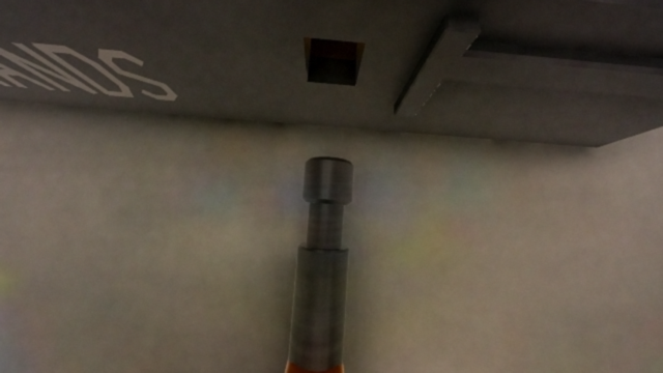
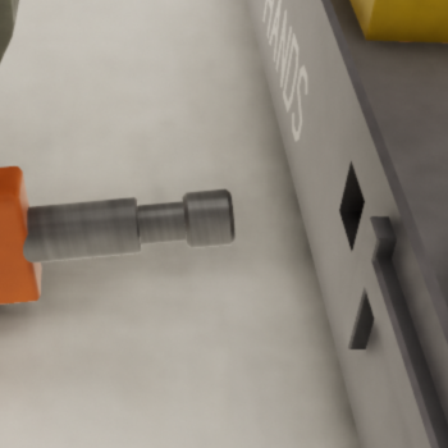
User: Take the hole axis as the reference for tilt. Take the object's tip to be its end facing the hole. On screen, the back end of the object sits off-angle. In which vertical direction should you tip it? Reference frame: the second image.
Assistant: Up
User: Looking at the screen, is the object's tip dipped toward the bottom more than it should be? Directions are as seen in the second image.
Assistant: No
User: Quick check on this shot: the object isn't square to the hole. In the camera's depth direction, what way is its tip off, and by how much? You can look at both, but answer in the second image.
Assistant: Toward the camera, 5°
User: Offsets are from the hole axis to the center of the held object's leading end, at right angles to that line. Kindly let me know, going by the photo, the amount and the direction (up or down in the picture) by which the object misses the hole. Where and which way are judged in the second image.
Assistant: Down, 1.6 mm
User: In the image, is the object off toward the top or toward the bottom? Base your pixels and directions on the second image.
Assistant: Bottom
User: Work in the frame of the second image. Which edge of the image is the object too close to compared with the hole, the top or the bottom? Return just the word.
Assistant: bottom
